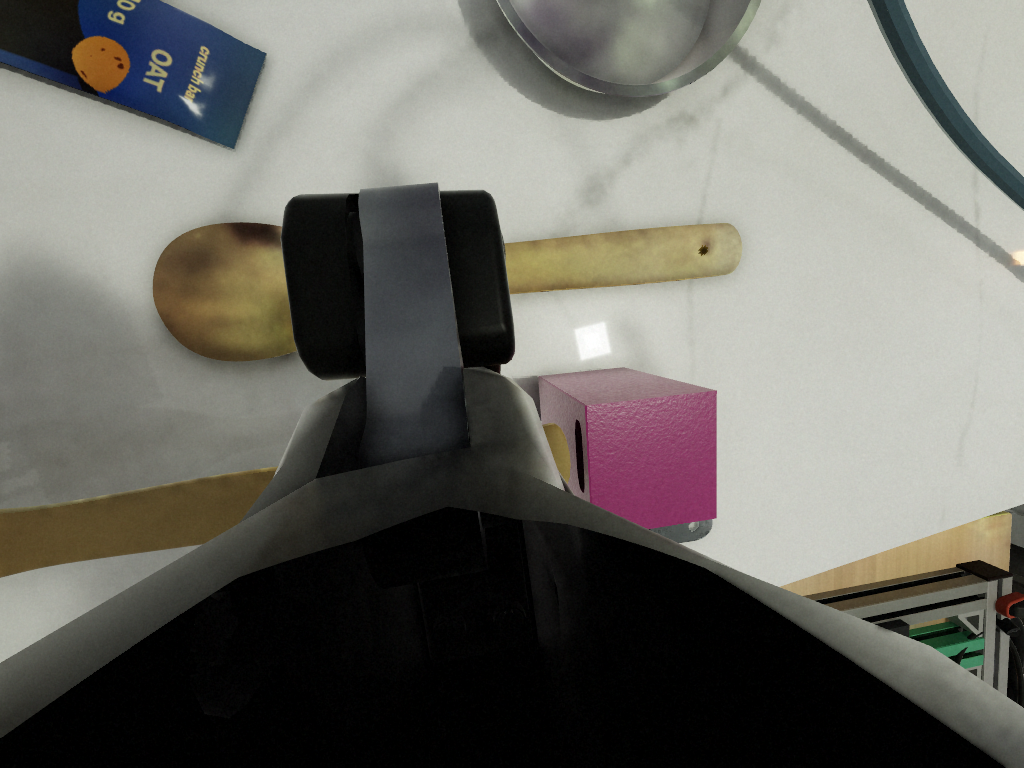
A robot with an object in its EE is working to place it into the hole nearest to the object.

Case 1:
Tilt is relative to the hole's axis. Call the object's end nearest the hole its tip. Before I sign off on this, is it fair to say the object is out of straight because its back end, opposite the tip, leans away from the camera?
Yes
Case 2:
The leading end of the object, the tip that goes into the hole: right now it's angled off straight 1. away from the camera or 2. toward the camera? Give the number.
2
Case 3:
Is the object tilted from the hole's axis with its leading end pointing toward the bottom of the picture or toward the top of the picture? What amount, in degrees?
Up, 1°
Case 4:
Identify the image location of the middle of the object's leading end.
(568, 455)
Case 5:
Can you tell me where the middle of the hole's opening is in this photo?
(579, 456)
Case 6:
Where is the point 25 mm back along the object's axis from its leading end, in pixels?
(499, 466)
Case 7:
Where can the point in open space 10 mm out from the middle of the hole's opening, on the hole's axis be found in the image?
(553, 459)
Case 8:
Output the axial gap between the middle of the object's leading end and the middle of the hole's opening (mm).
5 mm
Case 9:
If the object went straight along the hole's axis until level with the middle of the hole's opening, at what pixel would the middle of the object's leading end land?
(581, 454)
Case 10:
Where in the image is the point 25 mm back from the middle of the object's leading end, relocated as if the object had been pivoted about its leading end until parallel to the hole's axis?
(499, 464)
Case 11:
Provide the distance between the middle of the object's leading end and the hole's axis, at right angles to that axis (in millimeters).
3 mm
